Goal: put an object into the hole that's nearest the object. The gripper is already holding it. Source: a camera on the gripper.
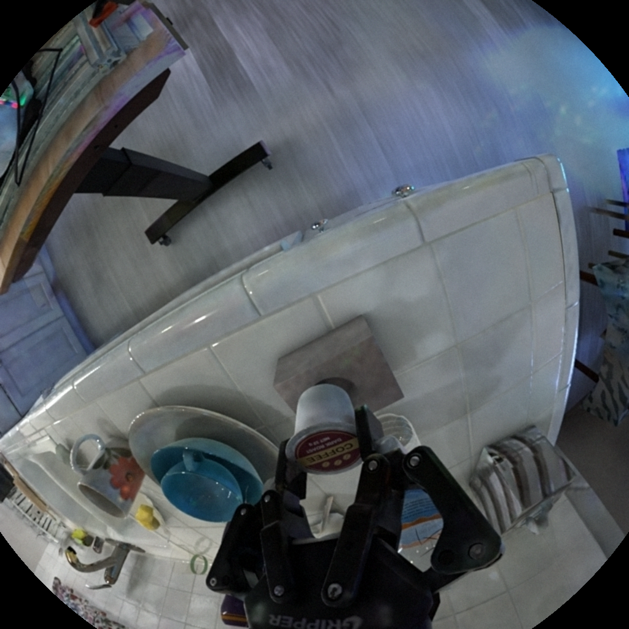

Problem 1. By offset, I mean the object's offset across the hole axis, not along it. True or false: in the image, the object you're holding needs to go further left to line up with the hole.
False
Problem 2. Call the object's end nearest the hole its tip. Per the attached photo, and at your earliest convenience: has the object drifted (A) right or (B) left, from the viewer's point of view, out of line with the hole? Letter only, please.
B
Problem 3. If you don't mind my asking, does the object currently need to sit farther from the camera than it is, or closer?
farther
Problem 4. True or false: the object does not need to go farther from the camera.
False
